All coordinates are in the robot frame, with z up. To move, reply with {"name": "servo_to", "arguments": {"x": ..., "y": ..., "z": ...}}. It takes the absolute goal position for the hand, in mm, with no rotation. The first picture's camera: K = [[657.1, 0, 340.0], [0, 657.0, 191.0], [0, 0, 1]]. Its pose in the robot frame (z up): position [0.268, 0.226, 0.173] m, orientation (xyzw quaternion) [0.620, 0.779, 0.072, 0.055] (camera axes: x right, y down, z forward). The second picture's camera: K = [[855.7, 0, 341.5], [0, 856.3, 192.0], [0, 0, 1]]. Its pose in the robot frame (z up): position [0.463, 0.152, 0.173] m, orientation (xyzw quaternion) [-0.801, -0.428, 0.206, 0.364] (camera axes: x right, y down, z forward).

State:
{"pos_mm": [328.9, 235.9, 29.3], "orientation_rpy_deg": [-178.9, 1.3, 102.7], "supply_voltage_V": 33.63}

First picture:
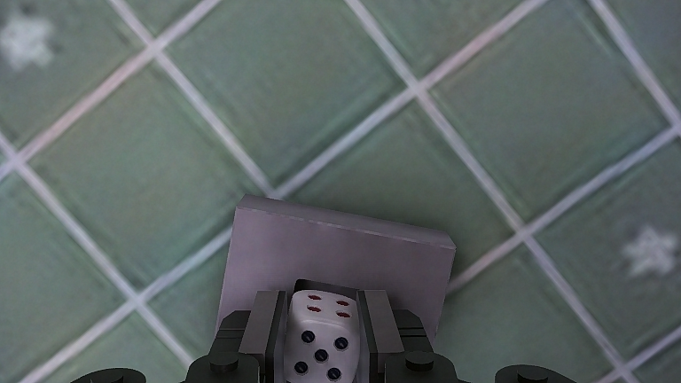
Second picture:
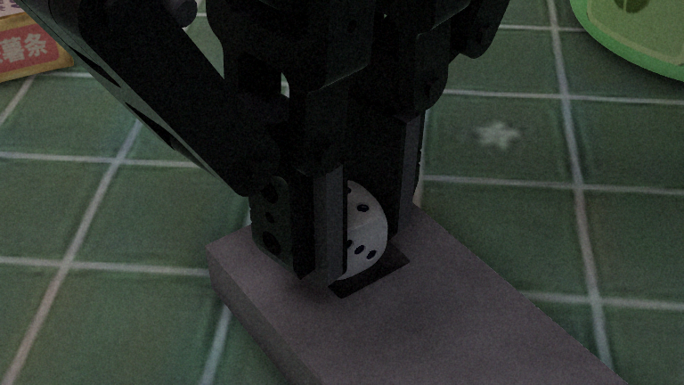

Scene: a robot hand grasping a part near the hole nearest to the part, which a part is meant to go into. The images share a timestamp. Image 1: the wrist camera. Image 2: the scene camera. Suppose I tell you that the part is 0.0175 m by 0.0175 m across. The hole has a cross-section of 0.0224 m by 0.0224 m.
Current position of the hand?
[328.9, 235.9, 29.3]
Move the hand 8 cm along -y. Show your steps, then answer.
Now at [328.9, 235.9, 29.3]
Move by [0.0, -80.0, 0.0]
x: 328.9 + 0.0 = 328.9
y: 235.9 - 80.0 = 155.9
z: 29.3 + 0.0 = 29.3
=> {"name": "servo_to", "arguments": {"x": 328.9, "y": 155.9, "z": 29.3}}
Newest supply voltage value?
33.63 V
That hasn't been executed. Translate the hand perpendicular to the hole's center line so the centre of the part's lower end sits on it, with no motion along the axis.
{"name": "servo_to", "arguments": {"x": 330.0, "y": 238.8, "z": 29.3}}
